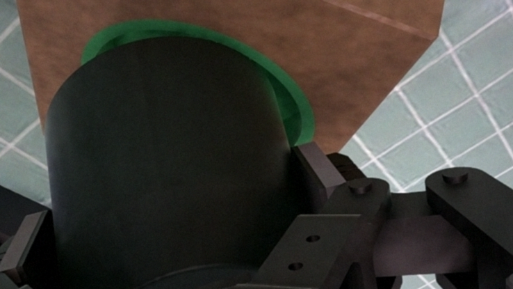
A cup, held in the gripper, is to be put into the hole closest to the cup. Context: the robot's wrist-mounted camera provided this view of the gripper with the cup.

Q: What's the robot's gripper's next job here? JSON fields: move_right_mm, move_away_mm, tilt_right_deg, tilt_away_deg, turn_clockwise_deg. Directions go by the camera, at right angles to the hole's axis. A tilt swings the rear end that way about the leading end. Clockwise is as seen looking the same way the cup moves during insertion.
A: {"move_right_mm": 6.7, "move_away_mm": 10.2, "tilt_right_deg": -22, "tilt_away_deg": 21, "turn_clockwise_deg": 0}
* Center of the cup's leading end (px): [164, 133]
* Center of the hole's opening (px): [195, 106]
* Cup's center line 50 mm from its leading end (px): [188, 260]
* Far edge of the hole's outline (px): [177, 150]
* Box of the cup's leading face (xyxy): [44, 36, 276, 206]
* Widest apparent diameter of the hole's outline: 219 px
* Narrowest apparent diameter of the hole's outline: 115 px
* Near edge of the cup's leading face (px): [179, 35]
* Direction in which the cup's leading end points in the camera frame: [-0.18, -0.77, 0.61]
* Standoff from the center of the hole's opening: 20.2 mm
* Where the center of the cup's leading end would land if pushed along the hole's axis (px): [183, 84]
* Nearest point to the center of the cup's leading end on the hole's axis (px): [178, 153]
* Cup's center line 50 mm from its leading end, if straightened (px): [111, 274]
